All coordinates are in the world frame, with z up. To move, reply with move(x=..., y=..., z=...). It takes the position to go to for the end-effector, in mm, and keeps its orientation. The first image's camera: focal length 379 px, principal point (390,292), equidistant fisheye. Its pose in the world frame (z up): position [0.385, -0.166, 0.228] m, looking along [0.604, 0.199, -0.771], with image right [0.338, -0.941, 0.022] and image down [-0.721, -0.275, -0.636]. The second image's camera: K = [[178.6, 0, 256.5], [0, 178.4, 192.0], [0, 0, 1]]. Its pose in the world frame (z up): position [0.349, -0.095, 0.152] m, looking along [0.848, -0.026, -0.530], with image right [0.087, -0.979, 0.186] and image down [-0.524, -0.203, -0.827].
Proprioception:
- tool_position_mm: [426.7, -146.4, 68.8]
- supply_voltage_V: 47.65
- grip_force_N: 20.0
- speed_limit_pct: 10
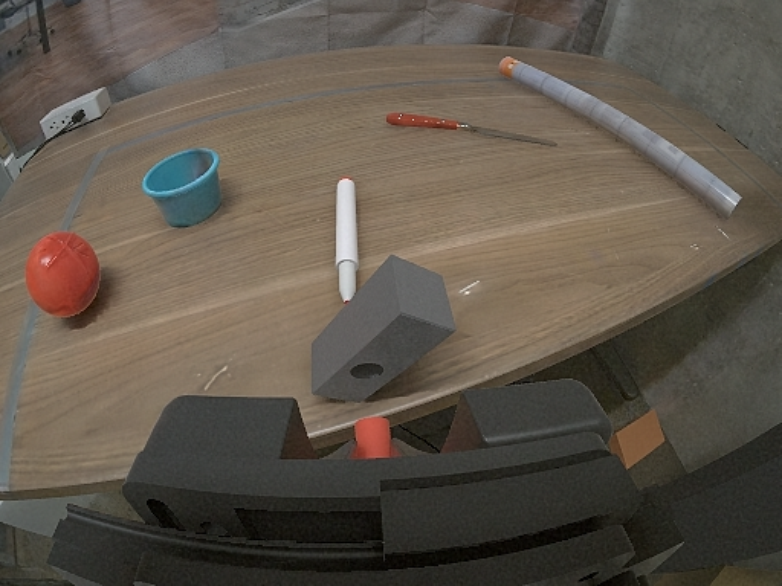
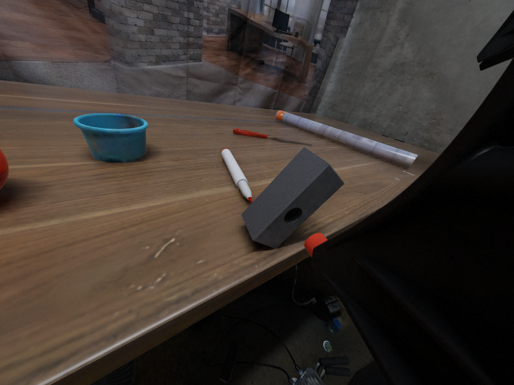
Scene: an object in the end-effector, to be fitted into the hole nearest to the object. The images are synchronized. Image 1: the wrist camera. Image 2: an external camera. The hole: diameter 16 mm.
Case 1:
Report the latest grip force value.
20.0 N
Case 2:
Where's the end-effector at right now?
[426.7, -146.4, 68.8]
